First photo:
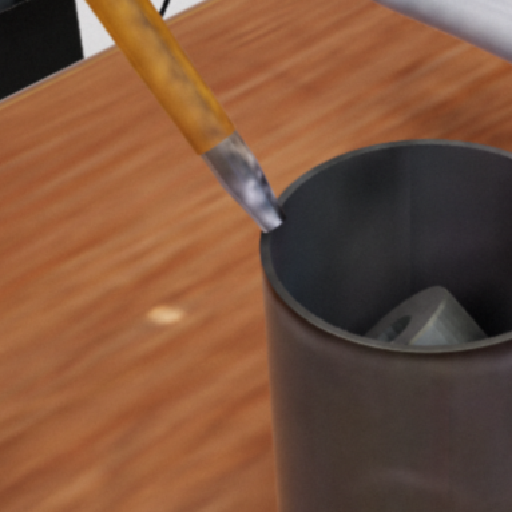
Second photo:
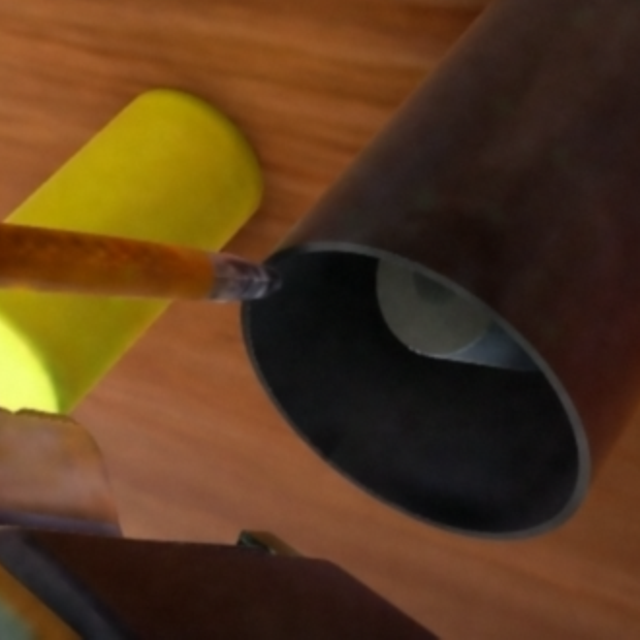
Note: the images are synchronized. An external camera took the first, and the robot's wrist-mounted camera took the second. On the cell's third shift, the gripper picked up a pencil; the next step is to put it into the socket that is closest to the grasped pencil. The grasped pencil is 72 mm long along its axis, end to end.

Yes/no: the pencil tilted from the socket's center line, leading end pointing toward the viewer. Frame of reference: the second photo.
no
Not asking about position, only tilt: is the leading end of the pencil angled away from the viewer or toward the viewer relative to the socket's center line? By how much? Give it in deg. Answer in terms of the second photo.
away, 6°
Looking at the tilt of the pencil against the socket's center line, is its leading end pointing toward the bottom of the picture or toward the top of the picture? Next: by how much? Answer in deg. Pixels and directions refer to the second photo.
up, 3°
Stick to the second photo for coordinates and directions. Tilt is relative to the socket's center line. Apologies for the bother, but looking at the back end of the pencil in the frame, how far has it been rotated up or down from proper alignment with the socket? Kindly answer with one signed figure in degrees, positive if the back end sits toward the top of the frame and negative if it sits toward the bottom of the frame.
-3°
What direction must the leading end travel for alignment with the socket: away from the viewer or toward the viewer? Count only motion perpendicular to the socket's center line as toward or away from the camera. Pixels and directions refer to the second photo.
toward
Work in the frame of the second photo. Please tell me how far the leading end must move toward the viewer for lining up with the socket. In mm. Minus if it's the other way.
+4.8
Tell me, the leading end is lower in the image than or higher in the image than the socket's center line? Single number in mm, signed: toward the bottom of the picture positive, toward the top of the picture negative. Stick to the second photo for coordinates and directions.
+4.2
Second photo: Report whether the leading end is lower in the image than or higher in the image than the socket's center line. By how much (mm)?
lower, 4.2 mm
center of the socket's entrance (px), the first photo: (390, 333)
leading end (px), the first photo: (275, 224)
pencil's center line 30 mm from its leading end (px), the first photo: (137, 27)
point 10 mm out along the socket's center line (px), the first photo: (341, 278)
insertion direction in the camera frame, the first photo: [0.65, 0.72, 0.22]
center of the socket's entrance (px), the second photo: (436, 277)
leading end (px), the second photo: (270, 282)
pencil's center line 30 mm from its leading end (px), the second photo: (80, 264)
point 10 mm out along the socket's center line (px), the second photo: (380, 266)
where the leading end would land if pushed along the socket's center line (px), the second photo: (399, 305)
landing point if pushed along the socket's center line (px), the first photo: (388, 351)
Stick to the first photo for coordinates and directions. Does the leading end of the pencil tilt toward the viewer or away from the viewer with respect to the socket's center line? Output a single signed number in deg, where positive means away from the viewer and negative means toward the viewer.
-1
